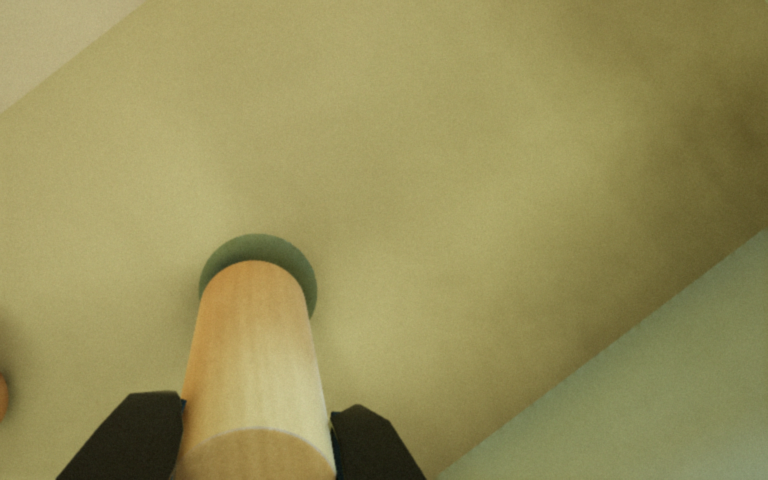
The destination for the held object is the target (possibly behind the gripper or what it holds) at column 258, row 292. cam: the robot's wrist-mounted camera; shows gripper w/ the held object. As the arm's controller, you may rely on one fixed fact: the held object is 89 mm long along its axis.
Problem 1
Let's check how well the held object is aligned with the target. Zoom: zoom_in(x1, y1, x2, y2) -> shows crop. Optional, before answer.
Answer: zoom_in(90, 140, 430, 480)
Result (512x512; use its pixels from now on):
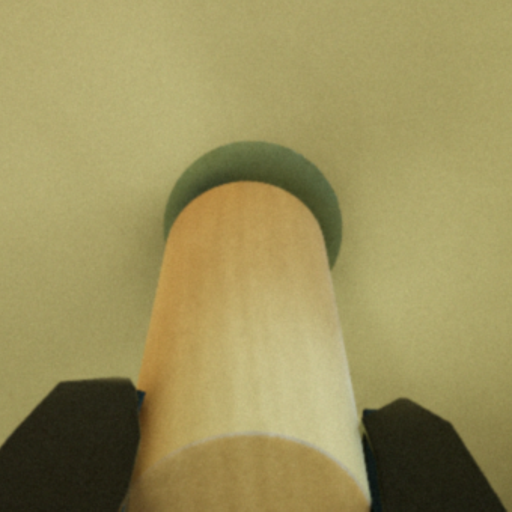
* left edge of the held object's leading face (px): [165, 259]
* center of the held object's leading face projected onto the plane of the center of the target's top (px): [250, 247]

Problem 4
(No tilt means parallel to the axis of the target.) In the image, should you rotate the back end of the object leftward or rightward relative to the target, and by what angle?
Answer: Leftward, 6°

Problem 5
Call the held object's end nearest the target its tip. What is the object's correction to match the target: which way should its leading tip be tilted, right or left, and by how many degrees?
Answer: Right, 6 degrees
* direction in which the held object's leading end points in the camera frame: [-0.17, -0.27, 0.95]
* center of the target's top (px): [253, 229]

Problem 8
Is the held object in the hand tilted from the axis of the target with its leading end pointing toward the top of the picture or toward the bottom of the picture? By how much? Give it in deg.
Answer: 8° up

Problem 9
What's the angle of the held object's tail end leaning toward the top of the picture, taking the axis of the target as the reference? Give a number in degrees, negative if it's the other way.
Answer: -8

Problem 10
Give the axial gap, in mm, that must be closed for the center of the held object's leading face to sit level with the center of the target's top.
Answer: Hard to tell from nearly end-on: about 3 to 25 mm. A look from the side would help.
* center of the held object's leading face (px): [246, 255]
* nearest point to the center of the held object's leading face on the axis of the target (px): [249, 236]

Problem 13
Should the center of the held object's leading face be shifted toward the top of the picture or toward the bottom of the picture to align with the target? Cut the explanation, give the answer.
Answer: up

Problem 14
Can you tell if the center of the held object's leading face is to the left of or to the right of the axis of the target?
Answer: left

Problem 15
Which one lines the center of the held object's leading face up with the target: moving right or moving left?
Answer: right
